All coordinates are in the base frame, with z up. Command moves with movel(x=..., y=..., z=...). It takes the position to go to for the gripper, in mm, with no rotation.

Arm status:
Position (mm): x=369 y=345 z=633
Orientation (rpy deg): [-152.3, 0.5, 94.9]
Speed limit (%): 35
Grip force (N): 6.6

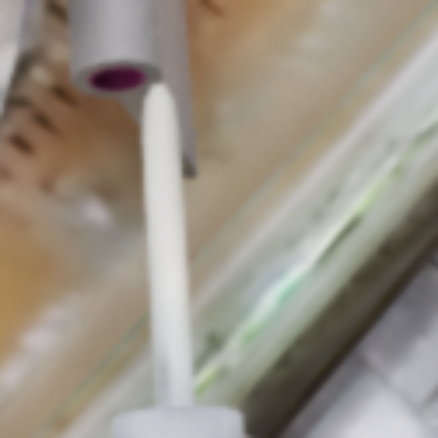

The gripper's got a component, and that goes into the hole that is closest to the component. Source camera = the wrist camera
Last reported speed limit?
35%
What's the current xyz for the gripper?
x=369 y=345 z=633
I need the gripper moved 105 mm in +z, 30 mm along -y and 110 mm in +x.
movel(x=479, y=315, z=738)
